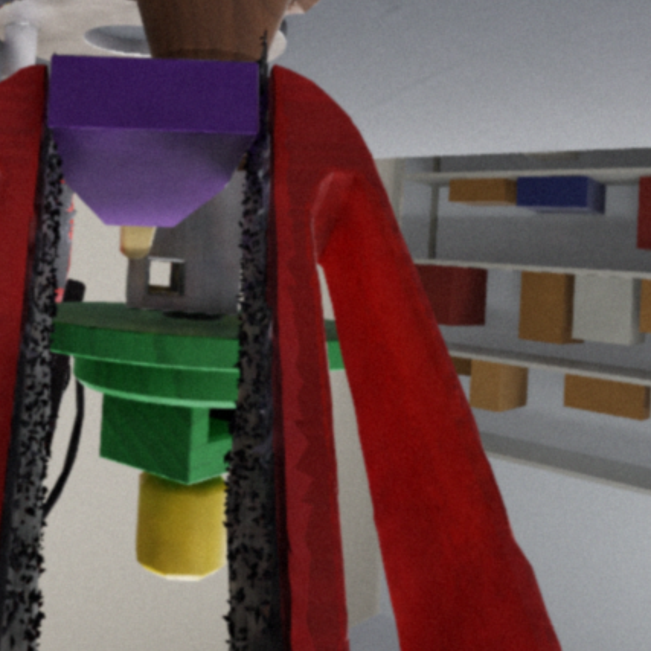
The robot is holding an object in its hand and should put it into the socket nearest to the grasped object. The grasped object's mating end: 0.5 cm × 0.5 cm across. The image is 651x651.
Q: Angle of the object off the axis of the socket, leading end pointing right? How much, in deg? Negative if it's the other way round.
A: 0

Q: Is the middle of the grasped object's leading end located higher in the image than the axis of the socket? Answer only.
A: yes

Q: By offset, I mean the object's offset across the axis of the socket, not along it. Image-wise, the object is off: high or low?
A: High

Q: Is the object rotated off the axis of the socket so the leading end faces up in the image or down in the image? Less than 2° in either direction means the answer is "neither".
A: down

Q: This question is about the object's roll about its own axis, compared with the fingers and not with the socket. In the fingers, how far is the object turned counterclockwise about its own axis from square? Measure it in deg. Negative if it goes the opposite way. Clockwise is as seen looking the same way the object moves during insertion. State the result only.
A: 1
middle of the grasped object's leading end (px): [134, 244]
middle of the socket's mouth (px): [165, 277]
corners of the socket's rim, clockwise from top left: [149, 259], [182, 262], [180, 295], [147, 292]
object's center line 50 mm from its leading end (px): [143, 172]
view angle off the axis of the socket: 4°

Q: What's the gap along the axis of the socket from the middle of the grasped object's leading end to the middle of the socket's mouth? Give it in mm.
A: Unclear from nearly end-on: about 0 to 9 mm. A side view would settle it.
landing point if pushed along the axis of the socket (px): [134, 245]
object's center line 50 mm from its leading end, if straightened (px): [143, 242]
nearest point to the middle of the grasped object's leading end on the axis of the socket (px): [166, 278]
